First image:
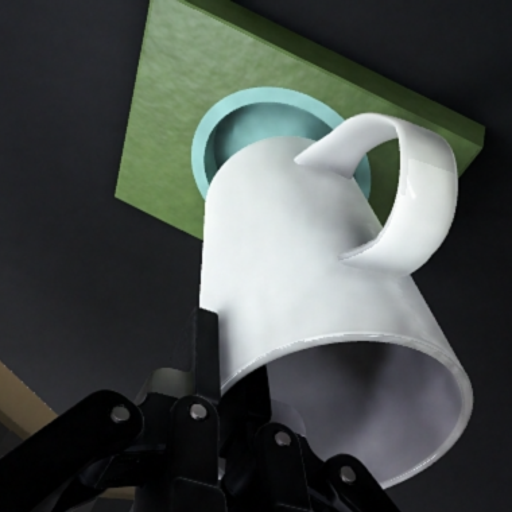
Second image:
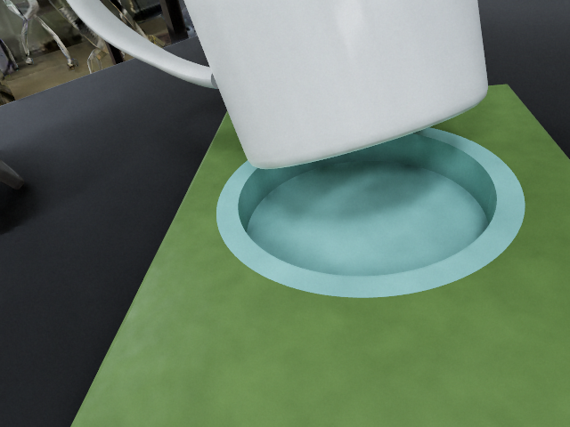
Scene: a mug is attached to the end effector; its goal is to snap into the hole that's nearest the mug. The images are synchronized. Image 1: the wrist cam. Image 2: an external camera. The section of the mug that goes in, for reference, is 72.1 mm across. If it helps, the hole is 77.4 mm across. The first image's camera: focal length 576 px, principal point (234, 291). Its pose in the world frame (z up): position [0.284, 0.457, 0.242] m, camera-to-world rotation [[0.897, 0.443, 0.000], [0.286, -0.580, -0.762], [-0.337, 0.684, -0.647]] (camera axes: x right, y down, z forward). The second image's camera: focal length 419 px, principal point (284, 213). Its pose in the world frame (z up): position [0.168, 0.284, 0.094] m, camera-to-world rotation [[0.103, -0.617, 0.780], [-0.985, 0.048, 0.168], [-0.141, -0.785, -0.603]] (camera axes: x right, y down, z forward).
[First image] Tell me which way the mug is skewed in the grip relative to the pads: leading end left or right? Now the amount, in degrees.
left, 3°

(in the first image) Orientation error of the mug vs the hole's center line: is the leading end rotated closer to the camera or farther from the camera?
farther

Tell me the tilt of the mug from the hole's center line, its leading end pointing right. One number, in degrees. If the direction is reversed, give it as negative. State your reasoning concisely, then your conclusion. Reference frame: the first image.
Leading end at (279, 204)
50 mm back along its center line: (295, 270)
If it were straight, that would be at (244, 275)
The difference has a component of 42.7 px right
At about 2.46 px/mm, that's 42.7 / 2.46 = 17.4 mm
Its back end leans asin(17.4 / 50) = 20° that way, so its leading end points left
So: -20

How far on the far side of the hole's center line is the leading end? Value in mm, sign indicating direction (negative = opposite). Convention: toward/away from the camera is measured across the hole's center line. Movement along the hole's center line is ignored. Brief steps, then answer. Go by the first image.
The first image: leading end at (279, 204), hole at (277, 177)
The second image: leading end at (361, 132), hole at (359, 187)
Let g be the gap along the axis, d the offset away from the first image's camera, and s the offset to the right in the first image
s ≈ 6.7 mm
In the first image it looks 10.4 mm out along the axis: 0.61 g + 0.79 d - 0.02 s = 10.4
In the second image it looks 16.5 mm out along the axis: 0.82 g + 0.57 s = 16.5
Solving: g = 15.5 mm, d = 1.4 mm
So: 1.4
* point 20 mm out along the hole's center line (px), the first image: (264, 201)
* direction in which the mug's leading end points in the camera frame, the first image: [-0.07, -0.65, 0.76]
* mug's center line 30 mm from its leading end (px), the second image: (334, 30)
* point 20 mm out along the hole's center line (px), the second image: (357, 129)
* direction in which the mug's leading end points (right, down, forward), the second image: [0.31, 0.92, 0.24]
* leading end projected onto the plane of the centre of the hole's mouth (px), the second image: (363, 175)
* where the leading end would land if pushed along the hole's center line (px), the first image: (288, 185)
